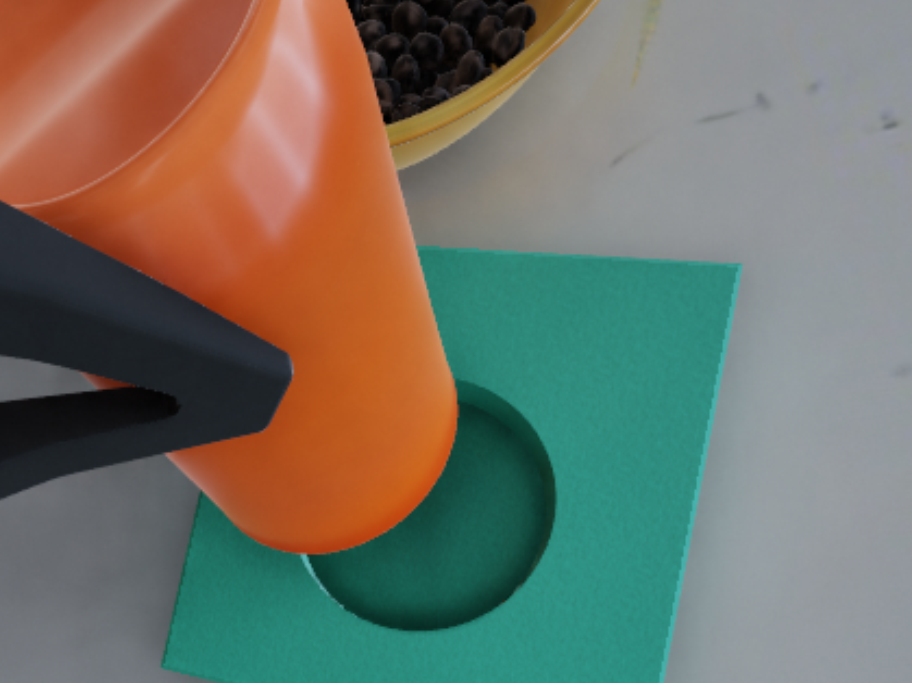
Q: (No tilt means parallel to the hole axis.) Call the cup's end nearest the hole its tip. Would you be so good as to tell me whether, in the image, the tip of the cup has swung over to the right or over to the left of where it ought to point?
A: It has swung 6° over to the right.

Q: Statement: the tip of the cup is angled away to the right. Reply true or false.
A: true

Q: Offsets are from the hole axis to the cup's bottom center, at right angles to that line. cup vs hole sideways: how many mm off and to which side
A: 19 mm, left

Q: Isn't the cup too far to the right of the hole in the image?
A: No

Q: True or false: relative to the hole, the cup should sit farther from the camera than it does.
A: False

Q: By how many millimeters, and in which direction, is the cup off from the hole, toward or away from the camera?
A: 24 mm away from the camera

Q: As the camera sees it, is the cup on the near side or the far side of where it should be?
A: the far side

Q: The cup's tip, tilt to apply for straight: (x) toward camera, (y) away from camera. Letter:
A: y
